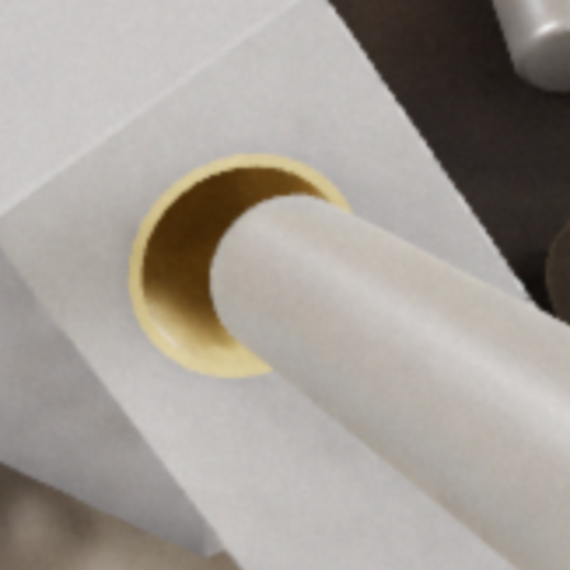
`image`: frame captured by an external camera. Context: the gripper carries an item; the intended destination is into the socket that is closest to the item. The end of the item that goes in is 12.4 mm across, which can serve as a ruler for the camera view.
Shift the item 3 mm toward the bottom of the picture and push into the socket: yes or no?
No. Tilt the item's rear end 8° to the left and 5° toward the bottom of the picture, pivoting on its leading end. Then make that move, and guide it straight in.
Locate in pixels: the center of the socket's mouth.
(245, 267)
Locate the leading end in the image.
(280, 269)
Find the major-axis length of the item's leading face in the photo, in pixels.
166 px
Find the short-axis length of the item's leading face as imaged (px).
145 px
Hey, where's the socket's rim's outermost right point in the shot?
(349, 262)
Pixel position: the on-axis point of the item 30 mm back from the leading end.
(512, 421)
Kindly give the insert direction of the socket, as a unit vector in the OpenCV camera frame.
[-0.13, -0.32, 0.94]
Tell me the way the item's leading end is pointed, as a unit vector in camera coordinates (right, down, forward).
[-0.26, -0.23, 0.94]
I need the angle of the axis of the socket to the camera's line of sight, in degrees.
27°
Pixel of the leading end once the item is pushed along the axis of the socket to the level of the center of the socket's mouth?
(239, 218)
